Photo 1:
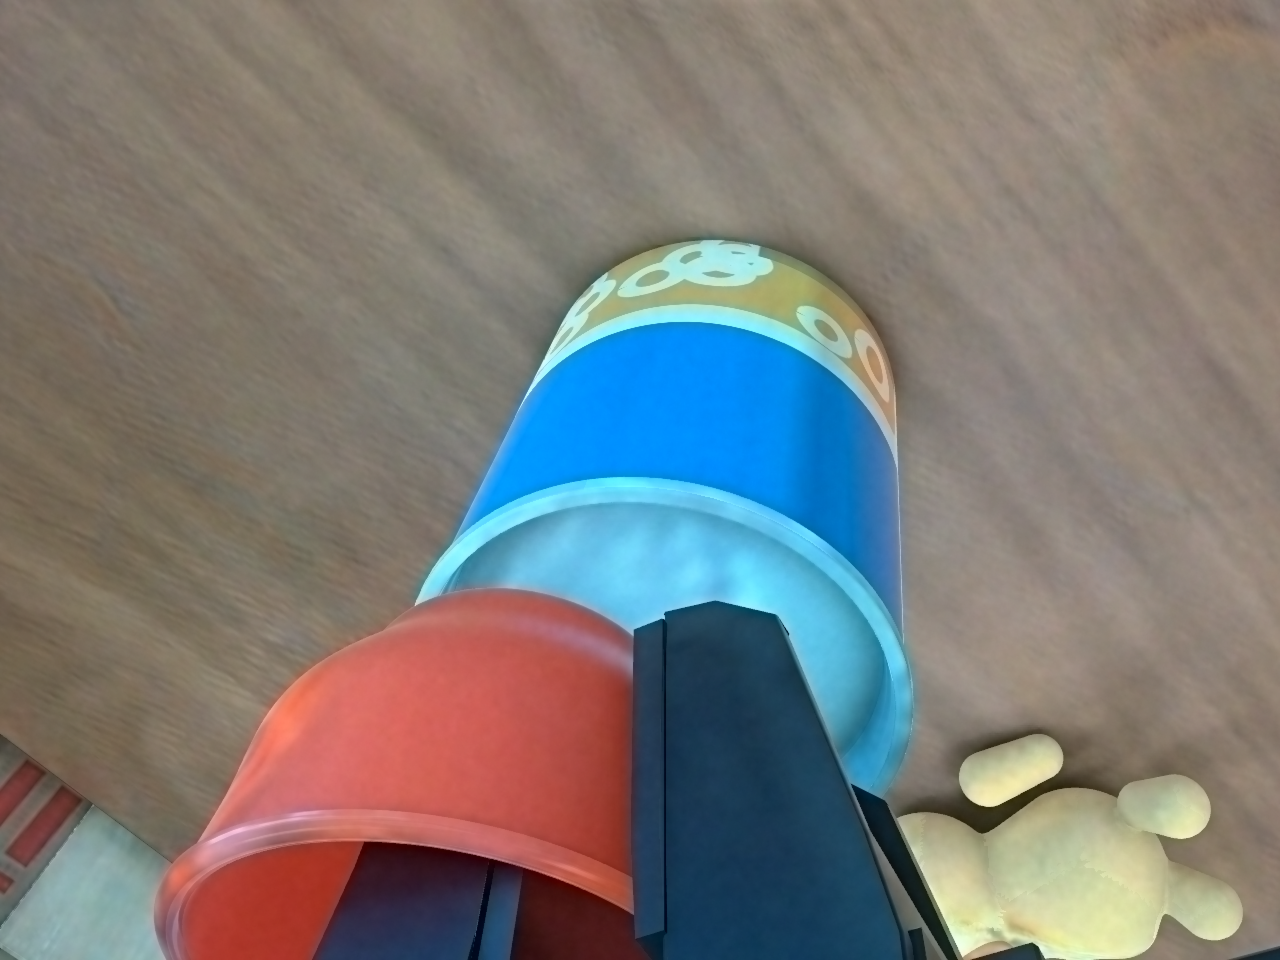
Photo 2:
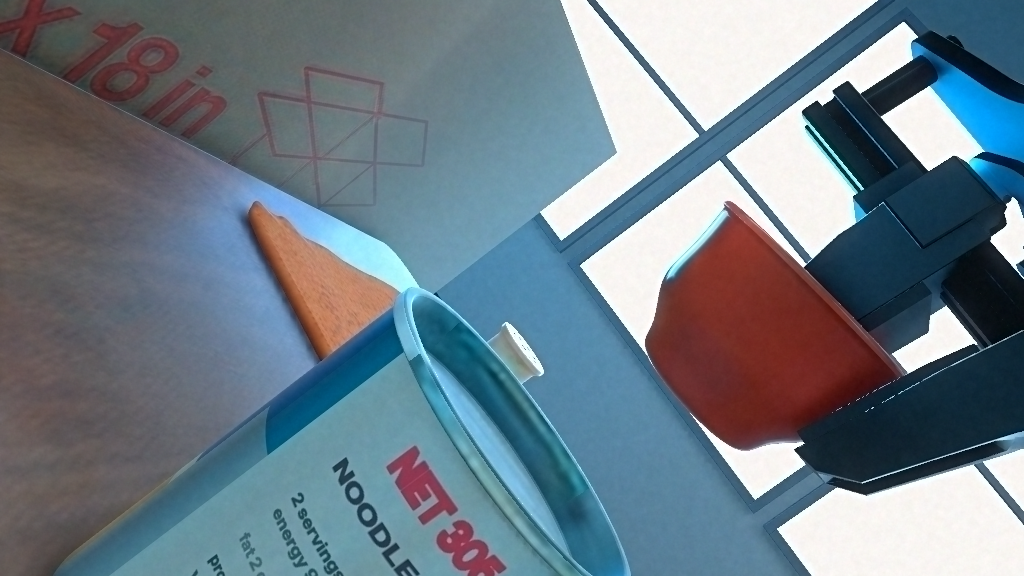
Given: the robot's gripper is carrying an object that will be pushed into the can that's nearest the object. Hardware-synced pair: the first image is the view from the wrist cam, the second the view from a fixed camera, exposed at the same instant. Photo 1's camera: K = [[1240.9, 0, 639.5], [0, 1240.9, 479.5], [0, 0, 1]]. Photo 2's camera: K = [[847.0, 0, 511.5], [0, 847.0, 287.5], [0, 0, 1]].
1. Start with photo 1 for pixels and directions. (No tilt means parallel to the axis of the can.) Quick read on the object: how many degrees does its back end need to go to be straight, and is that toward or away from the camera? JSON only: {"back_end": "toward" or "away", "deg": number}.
{"back_end": "toward", "deg": 9}
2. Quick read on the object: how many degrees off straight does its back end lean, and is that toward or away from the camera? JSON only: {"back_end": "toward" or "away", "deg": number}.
{"back_end": "away", "deg": 9}
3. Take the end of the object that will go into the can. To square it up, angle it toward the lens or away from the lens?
Away from the lens
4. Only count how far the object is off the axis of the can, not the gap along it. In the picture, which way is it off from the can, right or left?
left
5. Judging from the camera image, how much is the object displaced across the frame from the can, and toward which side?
13.9 mm toward the left
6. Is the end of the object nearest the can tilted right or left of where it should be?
left
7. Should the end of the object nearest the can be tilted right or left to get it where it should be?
right
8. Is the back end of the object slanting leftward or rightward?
It slants rightward.
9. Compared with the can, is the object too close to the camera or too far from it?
Too close
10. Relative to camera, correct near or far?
Far
